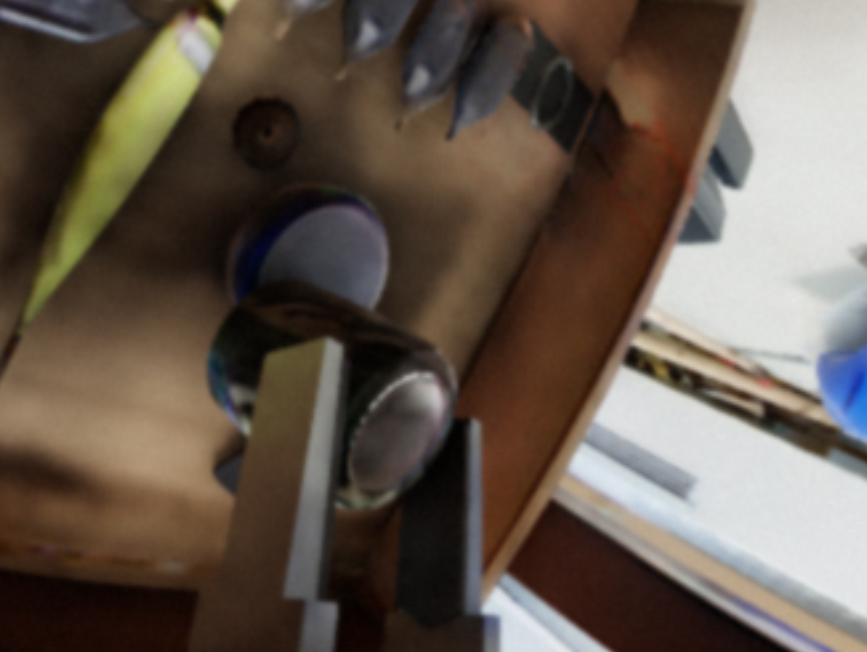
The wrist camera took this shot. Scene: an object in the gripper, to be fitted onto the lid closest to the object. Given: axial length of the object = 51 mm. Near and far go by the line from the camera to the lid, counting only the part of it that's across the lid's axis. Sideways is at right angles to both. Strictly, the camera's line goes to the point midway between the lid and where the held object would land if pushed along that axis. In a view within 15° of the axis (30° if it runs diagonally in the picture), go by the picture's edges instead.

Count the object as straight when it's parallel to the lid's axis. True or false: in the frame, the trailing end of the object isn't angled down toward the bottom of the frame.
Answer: True

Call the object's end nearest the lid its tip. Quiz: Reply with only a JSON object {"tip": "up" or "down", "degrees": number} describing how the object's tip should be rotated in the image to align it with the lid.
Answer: {"tip": "up", "degrees": 7}

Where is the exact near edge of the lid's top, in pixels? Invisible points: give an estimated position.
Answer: [268, 229]

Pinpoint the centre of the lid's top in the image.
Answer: [323, 275]

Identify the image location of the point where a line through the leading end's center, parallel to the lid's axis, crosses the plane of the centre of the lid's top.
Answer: [261, 341]

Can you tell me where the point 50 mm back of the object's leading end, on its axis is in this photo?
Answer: [401, 424]

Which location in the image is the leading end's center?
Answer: [269, 348]

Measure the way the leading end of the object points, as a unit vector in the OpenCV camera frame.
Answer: [-0.62, -0.15, 0.77]

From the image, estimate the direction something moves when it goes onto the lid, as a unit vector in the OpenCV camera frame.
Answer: [-0.57, -0.26, 0.78]

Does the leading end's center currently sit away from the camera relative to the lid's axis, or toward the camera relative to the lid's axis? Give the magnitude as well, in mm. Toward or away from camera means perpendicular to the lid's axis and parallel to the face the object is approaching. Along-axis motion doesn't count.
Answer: Toward, 4 mm

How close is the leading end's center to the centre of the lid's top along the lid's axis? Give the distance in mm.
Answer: 4 mm
